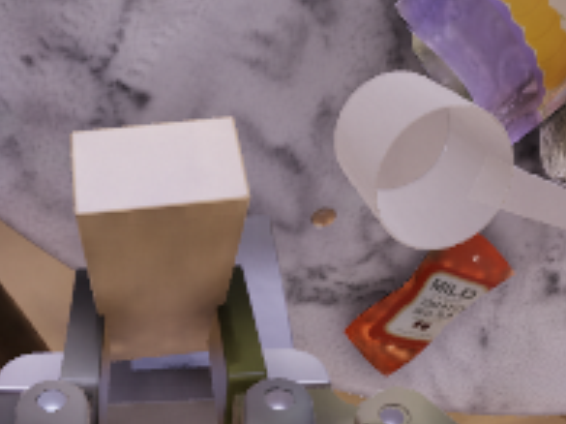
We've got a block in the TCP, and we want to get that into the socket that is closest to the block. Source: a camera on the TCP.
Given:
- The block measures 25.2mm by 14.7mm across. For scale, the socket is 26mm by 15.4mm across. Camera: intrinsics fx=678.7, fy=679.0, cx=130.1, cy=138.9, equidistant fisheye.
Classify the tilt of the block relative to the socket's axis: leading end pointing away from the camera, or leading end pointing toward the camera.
away
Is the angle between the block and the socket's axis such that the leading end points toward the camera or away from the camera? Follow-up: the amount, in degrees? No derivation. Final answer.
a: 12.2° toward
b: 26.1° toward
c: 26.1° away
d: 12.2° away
d
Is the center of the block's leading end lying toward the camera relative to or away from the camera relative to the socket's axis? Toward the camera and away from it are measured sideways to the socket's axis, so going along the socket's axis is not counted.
toward
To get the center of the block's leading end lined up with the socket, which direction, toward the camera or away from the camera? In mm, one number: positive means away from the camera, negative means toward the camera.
1.9
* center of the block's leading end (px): [158, 328]
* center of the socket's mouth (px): [179, 341]
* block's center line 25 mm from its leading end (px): [158, 291]
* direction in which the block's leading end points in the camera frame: [0.04, 0.57, 0.82]
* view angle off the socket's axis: 29.6°
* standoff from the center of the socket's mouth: 9.9 mm
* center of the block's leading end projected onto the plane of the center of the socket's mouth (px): [158, 348]
